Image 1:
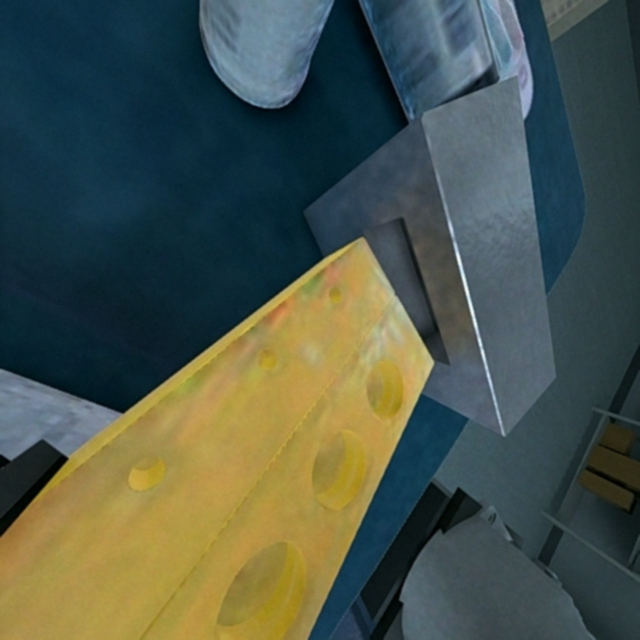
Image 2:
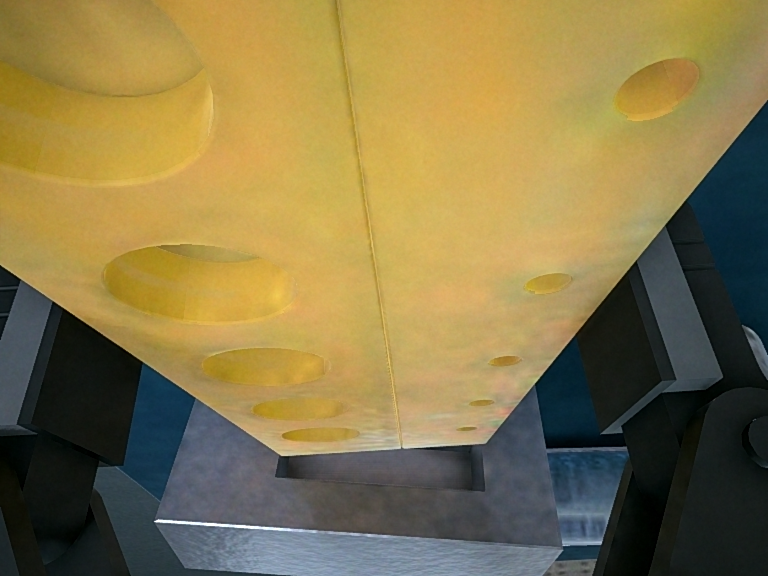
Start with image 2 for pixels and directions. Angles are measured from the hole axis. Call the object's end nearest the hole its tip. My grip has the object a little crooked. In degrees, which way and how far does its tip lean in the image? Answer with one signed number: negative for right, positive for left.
-4°
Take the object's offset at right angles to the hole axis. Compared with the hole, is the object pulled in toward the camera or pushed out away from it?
Pushed out
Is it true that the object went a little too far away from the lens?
Yes
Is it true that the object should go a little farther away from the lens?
No
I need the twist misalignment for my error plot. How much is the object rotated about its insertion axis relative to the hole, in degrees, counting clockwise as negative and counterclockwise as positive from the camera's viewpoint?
6°
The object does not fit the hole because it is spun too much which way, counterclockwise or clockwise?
counterclockwise
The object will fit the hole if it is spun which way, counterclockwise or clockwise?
clockwise
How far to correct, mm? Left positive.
-1.2 mm
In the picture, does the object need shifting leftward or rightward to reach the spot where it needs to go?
It needs shifting rightward.
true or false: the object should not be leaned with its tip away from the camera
true
